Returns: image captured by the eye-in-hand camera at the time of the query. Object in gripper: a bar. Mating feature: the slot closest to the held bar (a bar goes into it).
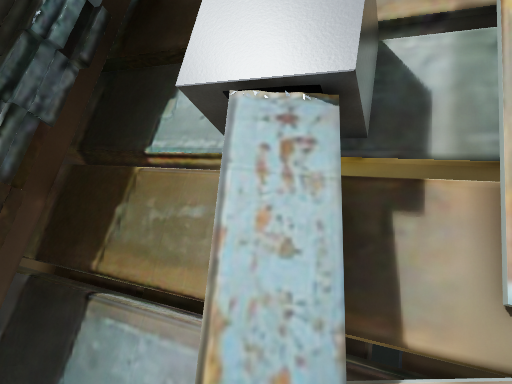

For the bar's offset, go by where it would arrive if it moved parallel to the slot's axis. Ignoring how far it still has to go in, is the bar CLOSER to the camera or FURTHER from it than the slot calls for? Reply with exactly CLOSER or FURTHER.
CLOSER

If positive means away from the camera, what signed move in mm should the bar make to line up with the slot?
+6.7 mm

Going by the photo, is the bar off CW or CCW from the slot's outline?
It's off 20° CW.

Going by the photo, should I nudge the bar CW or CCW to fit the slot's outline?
Nudge it 20° CCW.

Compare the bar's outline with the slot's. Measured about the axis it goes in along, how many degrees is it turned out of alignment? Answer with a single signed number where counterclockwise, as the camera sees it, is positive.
-20 degrees

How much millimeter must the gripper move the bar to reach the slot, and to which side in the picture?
5.3 mm to the left

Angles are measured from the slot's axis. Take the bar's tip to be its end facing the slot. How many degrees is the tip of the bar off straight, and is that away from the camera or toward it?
5°, away from the camera

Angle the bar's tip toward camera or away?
toward

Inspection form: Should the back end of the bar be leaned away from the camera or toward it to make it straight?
The back end should be leaned 5° away from the camera.

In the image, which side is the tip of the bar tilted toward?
Left
